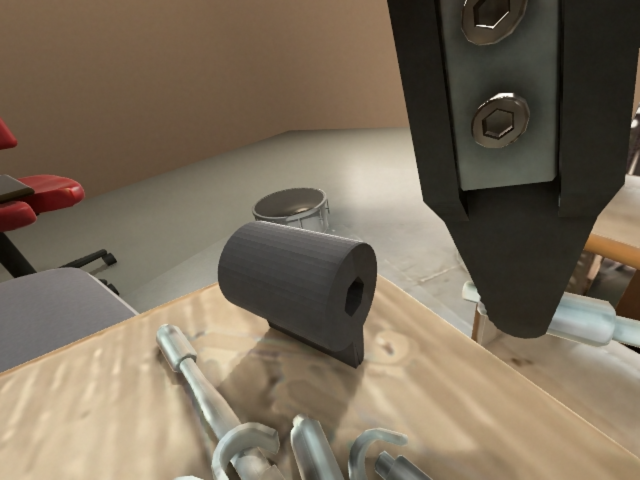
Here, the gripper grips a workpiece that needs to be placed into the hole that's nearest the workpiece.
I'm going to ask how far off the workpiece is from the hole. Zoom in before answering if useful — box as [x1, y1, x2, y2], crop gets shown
[260, 20, 640, 400]
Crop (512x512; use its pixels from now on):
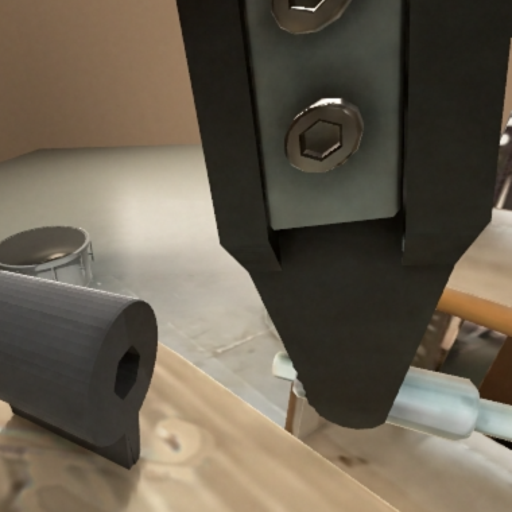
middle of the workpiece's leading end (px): (273, 363)
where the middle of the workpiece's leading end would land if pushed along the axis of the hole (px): (136, 328)

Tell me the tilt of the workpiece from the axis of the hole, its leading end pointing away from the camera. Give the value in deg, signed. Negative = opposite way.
1
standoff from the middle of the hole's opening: 2.5 cm
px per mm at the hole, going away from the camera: 1.9
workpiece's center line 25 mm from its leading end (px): (485, 415)
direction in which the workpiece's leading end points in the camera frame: [-0.81, -0.17, 0.56]
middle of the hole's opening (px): (127, 372)
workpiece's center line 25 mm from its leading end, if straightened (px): (483, 416)
